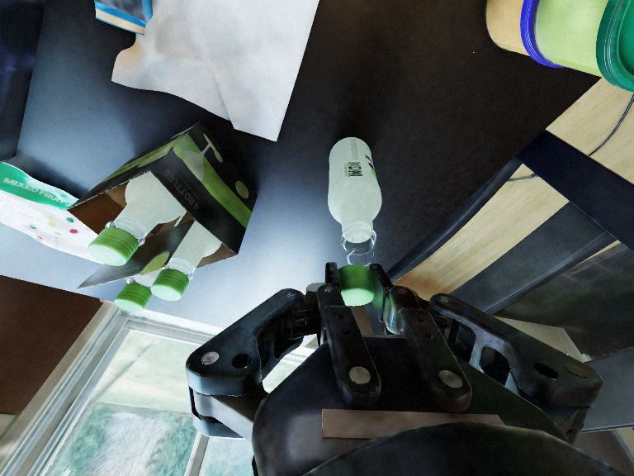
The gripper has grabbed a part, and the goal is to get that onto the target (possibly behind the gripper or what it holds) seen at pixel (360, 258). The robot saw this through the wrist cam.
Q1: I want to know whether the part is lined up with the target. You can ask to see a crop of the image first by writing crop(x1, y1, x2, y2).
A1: crop(310, 230, 410, 330)
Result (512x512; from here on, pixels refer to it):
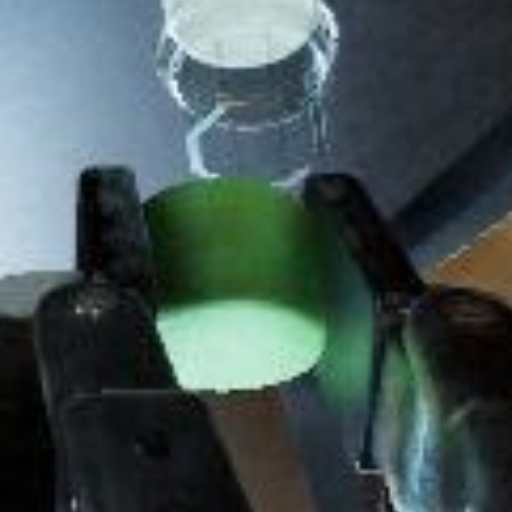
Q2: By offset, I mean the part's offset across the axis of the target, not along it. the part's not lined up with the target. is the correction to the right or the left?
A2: to the right
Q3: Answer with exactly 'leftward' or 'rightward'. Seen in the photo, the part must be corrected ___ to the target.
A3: rightward
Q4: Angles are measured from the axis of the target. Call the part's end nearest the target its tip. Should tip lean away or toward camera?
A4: away
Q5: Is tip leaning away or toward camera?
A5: toward
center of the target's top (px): (257, 146)
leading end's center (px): (218, 228)
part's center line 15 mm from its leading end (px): (227, 331)
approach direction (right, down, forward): [0.05, -0.69, 0.72]
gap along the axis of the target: 14 mm
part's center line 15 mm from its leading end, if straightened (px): (225, 324)
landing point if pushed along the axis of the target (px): (212, 149)
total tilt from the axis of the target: 6°
